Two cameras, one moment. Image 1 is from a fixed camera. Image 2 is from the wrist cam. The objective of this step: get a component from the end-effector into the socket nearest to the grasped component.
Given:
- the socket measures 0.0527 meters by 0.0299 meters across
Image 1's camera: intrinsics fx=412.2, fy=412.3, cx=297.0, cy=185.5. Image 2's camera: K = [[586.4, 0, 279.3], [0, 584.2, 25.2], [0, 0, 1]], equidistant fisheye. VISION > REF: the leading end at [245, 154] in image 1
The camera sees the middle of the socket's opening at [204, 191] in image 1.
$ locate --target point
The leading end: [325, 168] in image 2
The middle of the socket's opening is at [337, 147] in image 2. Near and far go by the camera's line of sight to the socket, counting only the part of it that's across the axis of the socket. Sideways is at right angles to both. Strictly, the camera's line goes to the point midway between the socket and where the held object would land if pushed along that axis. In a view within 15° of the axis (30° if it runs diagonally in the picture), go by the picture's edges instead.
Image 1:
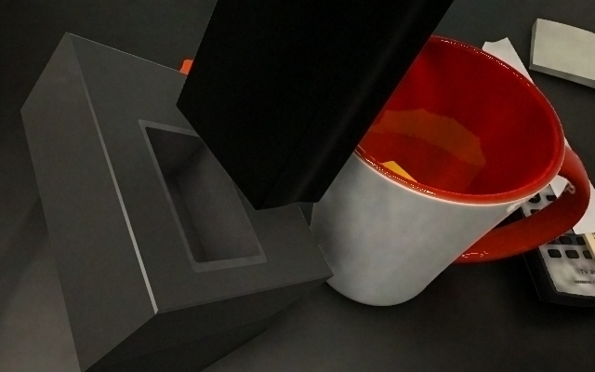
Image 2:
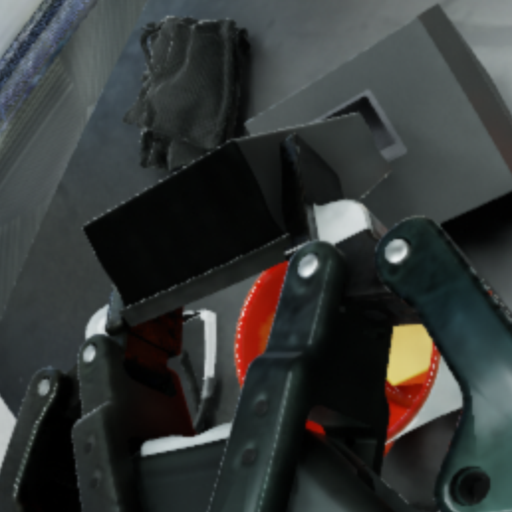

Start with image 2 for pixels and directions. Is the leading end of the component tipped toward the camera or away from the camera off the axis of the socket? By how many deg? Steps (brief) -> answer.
If it were straight, the component would be seen about 33° from end-on
It's seen about 18° from end-on
Its rear end leans 33 - 18 = 15° toward the camera, so its leading end points away from the camera
=> away, 15 degrees
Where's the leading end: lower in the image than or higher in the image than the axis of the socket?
lower
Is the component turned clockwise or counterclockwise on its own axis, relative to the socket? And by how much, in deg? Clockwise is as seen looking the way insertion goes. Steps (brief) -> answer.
Across its leading end, its midline runs from [309, 140] to [342, 197]
Matched to the socket, that would run from [310, 139] to [341, 198]
So it's rolled about 1° counterclockwise
=> counterclockwise, 1 degree
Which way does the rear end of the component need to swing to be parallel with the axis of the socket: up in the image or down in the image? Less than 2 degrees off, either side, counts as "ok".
down
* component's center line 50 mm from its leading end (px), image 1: [319, 12]
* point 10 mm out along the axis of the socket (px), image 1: [221, 175]
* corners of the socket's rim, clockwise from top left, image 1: [144, 125], [210, 139], [262, 255], [195, 263]
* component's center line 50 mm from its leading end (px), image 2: [286, 189]
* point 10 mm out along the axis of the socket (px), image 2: [329, 155]
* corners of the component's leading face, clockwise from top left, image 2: [261, 167], [360, 110], [393, 169], [292, 223]
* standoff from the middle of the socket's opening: 20.3 mm
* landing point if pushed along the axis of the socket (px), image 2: [343, 152]
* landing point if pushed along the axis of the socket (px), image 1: [209, 189]
